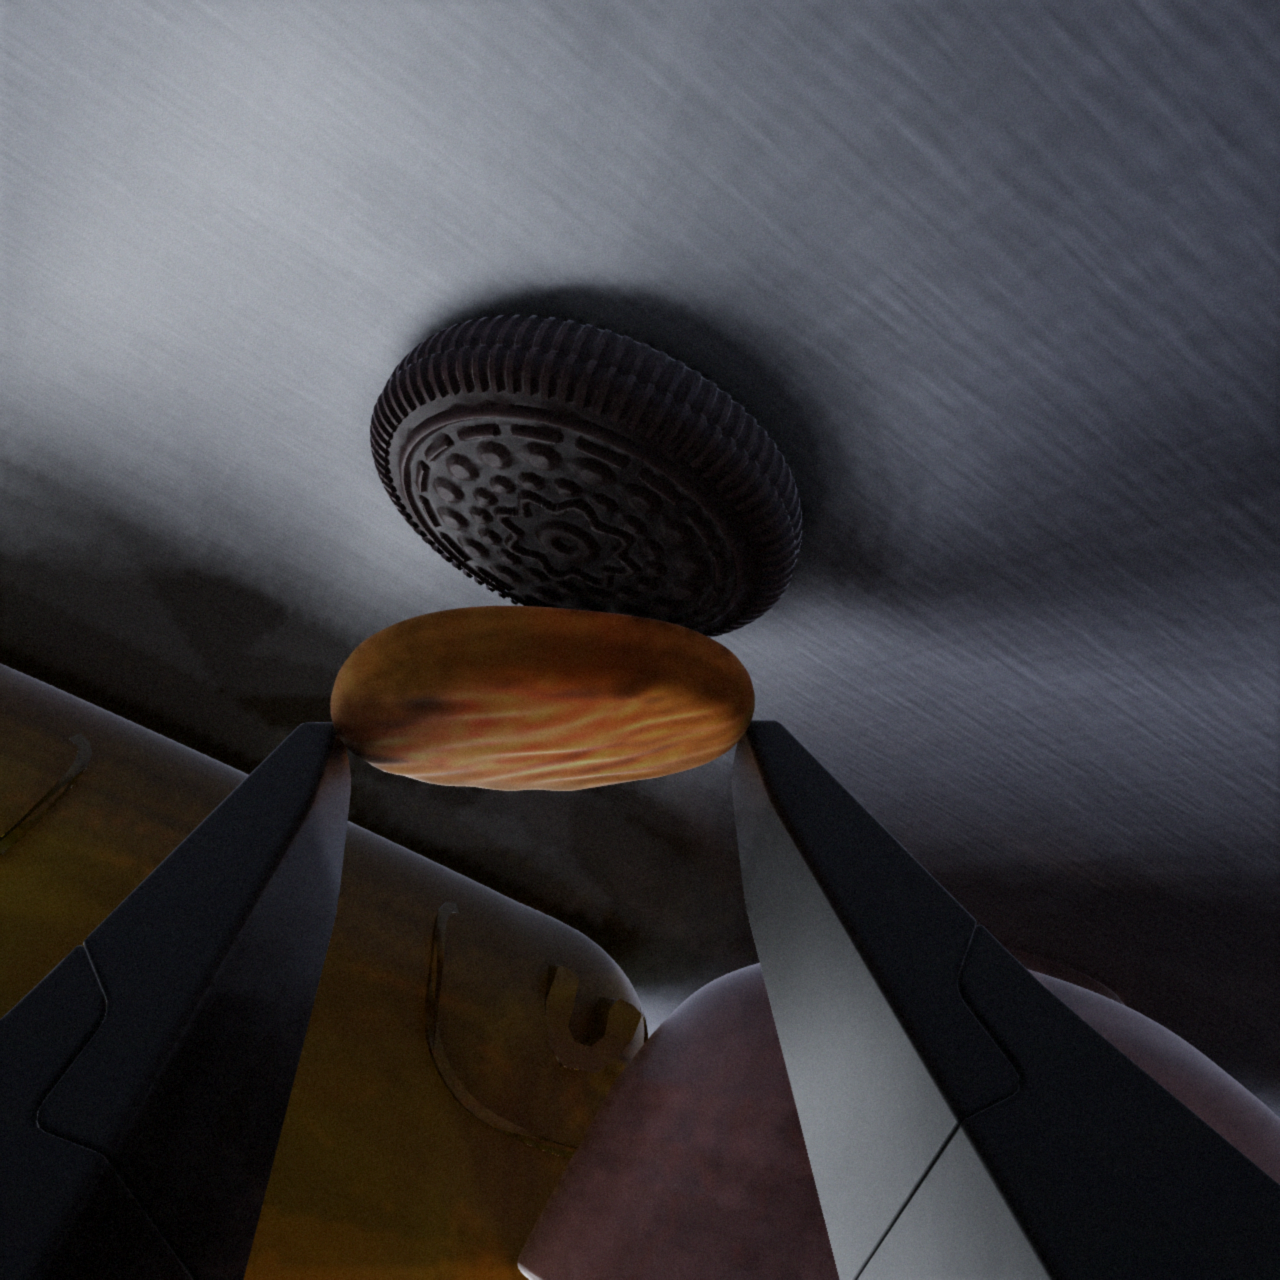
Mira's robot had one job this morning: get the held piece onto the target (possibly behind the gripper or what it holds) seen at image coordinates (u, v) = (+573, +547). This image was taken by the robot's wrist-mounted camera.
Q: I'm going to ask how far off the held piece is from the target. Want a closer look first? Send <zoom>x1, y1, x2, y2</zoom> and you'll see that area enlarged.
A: <zoom>250, 150, 960, 860</zoom>
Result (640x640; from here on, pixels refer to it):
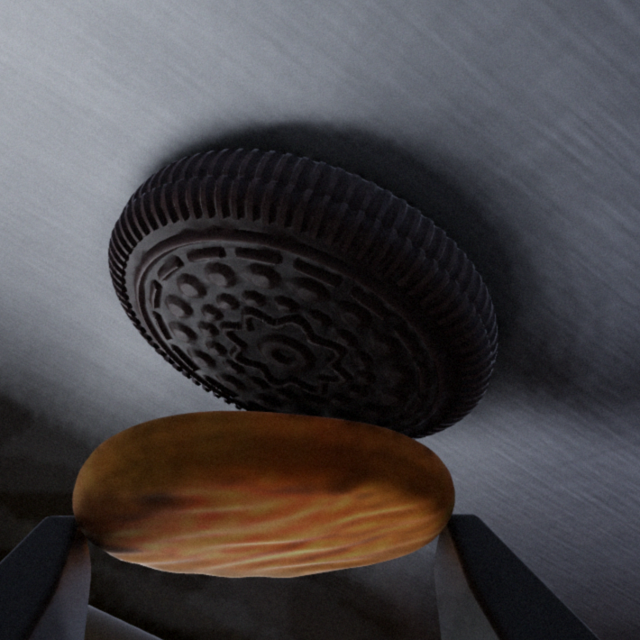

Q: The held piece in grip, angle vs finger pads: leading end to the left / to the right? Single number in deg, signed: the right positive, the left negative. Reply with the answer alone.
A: 0

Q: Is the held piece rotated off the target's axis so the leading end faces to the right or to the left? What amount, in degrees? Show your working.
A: Leading end at [263, 478]
10 mm back along its center line: [263, 562]
If it were straight, that would be at [233, 555]
The difference has a component of 31.3 px to the right
At about 8.96 px/mm, that's 31.3 / 8.96 = 3.5 mm
Its tail end leans asin(3.5 / 10) = 20° that way, so its leading end points to the left
=> Left, 20 deg

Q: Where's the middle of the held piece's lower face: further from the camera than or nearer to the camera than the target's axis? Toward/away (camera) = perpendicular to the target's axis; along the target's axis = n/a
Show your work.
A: Leading end at [263, 478], target at [291, 358]
Gap along the axis ≈ 9.1 mm
Pushed straight on, it lands at [289, 413]
Its miss has a component of 51.7 px further from the camera
Scale that way ≈ 4.19 px/mm
Offset = 51.7 / 4.19 = 12.3 mm
=> Further

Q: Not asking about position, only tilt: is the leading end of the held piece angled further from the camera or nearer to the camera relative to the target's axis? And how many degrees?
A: Nearer, 1 deg

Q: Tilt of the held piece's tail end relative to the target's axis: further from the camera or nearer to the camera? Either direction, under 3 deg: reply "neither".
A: neither
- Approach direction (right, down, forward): [0.30, -0.84, 0.45]
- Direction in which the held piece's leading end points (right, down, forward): [-0.04, -0.93, 0.38]
